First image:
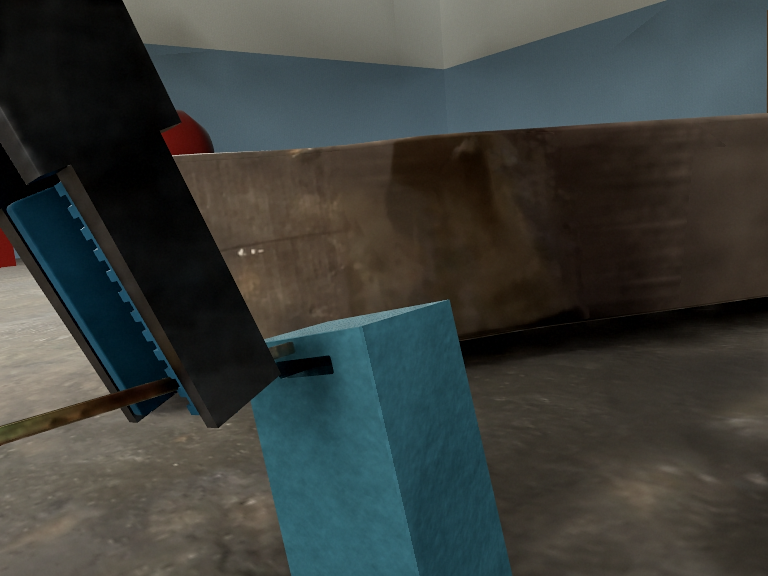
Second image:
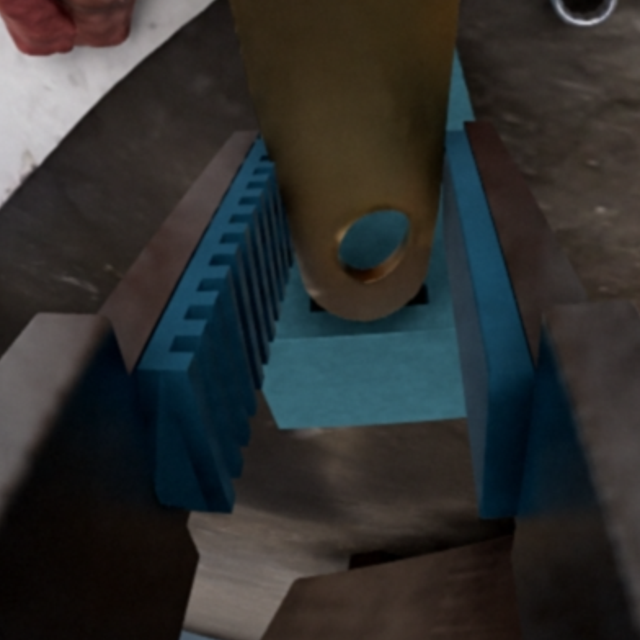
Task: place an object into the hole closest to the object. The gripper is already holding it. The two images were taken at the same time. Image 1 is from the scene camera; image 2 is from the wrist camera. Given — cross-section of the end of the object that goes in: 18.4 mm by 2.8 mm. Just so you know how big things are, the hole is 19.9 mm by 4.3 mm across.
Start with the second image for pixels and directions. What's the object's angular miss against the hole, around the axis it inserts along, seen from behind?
6 degrees counterclockwise

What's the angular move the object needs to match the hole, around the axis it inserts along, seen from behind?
6 degrees clockwise

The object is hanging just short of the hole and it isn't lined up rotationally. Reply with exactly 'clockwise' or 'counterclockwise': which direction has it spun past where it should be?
counterclockwise

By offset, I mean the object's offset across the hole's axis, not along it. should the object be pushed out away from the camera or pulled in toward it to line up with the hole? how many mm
pushed out away from the camera, 5 mm

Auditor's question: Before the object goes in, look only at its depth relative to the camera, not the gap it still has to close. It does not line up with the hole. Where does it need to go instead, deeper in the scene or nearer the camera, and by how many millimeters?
Deeper in the scene, 5 mm

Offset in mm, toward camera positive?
5 mm
